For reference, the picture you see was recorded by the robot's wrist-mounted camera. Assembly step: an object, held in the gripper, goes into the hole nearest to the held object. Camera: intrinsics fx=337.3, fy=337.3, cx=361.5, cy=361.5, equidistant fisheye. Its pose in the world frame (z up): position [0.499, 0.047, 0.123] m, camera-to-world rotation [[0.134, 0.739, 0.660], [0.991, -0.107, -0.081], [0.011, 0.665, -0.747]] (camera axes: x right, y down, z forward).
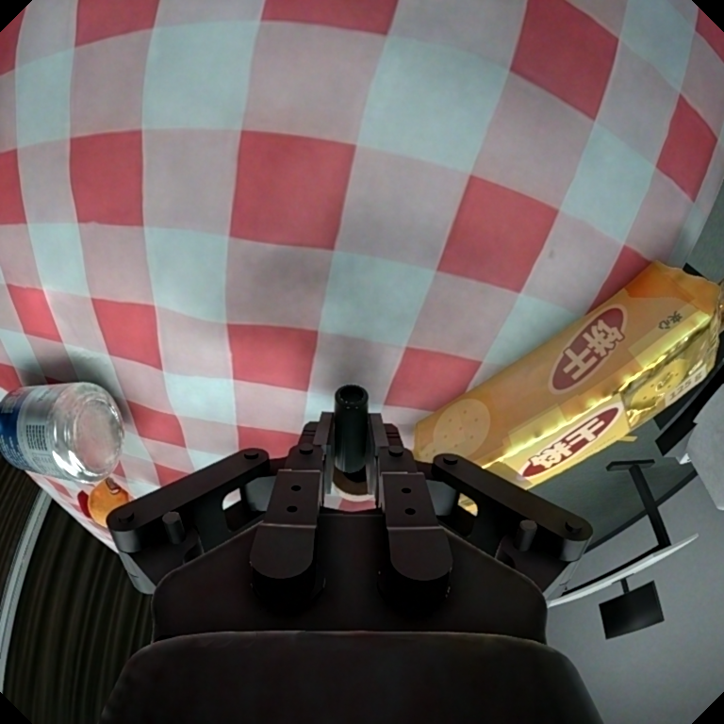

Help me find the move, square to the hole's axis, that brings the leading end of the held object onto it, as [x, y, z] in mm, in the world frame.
[0.6, 4.7, -0.7]
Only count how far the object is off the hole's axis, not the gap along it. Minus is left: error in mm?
-4.7 mm
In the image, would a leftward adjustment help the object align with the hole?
No
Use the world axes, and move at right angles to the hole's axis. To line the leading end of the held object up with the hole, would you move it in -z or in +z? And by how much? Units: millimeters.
0.7 mm -z
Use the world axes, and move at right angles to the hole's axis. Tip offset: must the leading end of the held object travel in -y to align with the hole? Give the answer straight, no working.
no
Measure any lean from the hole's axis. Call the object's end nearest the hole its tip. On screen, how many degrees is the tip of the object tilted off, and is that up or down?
21°, down
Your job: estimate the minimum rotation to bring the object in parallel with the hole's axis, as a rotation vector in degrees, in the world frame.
[4, 20, 0]
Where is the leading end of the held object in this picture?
(349, 459)
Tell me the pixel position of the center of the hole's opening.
(358, 466)
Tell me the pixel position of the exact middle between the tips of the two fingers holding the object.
(350, 437)
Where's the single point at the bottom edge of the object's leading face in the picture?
(349, 473)
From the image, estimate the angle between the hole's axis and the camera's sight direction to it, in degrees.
15
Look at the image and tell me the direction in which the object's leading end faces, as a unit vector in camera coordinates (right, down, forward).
[-0.04, 0.80, 0.60]
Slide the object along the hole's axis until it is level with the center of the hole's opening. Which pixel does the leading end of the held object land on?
(349, 467)
